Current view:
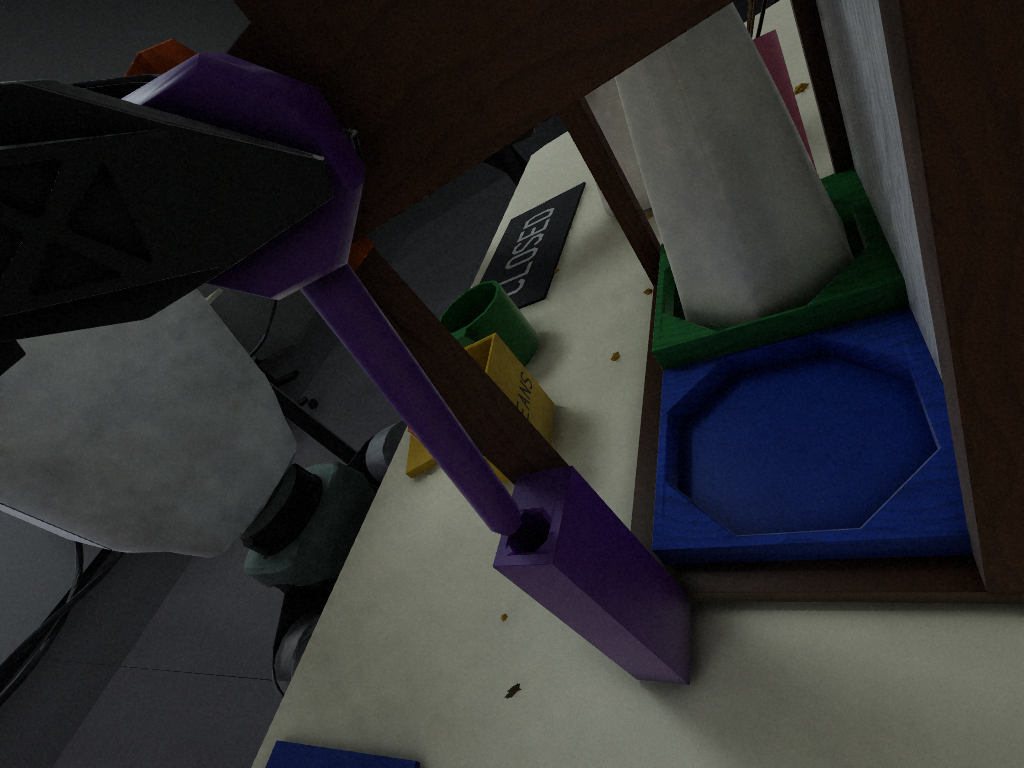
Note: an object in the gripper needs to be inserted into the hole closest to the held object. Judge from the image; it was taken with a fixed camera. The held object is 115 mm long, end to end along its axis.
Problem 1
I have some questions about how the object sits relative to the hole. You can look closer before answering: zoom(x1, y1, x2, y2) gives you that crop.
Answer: zoom(410, 450, 560, 600)
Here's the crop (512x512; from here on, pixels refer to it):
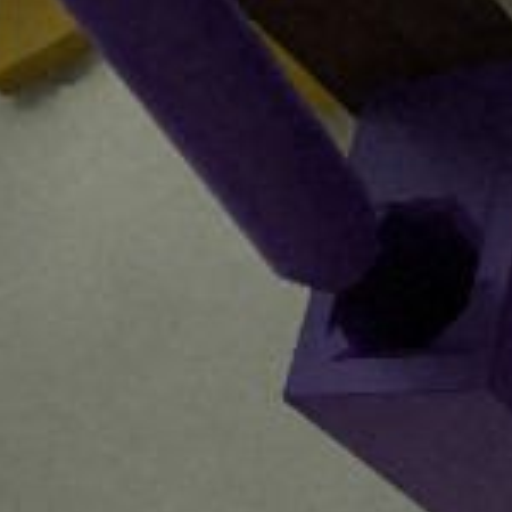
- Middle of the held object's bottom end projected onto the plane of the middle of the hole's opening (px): (372, 284)
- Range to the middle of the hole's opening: 14.3 cm
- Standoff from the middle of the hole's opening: 0.005 m
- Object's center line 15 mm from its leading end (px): (257, 144)
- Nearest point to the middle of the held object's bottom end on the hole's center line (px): (374, 246)

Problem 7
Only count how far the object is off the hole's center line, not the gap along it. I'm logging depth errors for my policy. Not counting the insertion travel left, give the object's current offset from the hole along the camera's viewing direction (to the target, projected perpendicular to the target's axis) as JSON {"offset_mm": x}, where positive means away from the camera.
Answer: {"offset_mm": 2}

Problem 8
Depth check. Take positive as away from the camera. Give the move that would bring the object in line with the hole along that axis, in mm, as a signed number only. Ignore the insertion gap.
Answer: -2

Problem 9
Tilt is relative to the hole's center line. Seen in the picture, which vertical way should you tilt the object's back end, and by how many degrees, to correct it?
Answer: Down, 8°

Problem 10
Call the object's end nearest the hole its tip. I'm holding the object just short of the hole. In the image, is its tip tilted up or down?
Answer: Down

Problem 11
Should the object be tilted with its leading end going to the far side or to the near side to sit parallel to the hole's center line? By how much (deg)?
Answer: 6 degrees to the near side

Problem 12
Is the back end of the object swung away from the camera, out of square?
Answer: No
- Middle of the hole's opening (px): (407, 275)
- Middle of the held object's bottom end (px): (339, 254)
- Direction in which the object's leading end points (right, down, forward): [0.41, 0.71, 0.57]
